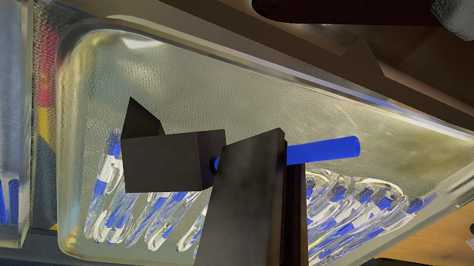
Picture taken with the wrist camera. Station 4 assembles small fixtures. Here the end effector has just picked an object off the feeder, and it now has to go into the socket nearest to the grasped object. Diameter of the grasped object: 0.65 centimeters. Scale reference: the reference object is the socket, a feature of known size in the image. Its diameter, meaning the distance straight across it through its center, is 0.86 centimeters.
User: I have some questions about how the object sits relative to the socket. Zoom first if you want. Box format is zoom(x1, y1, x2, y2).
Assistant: zoom(160, 130, 260, 230)
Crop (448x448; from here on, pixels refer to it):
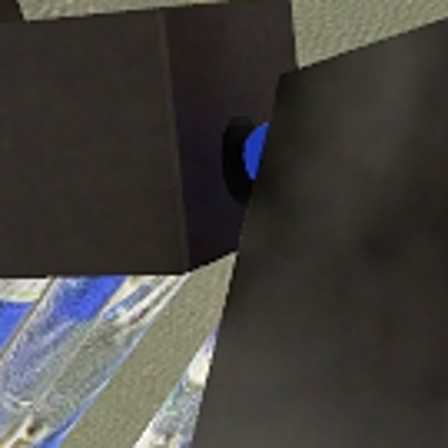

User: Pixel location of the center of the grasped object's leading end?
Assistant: [257, 157]

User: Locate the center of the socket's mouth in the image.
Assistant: [242, 158]

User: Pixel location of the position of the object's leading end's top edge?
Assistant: [254, 125]

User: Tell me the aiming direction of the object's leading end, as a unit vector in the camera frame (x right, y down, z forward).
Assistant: [-0.77, 0.16, 0.61]

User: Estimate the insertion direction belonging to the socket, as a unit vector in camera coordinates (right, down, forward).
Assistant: [-0.92, 0.09, 0.38]

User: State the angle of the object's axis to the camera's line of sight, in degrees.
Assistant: 48

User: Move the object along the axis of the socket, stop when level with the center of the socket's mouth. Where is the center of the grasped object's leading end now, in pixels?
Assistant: [222, 159]

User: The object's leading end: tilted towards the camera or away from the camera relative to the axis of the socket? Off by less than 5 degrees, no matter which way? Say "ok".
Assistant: away

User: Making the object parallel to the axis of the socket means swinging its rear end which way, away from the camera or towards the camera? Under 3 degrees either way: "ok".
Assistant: away

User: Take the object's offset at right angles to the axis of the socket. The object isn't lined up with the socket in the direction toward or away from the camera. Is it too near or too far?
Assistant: Too near

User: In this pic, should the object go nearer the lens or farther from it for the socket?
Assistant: Farther
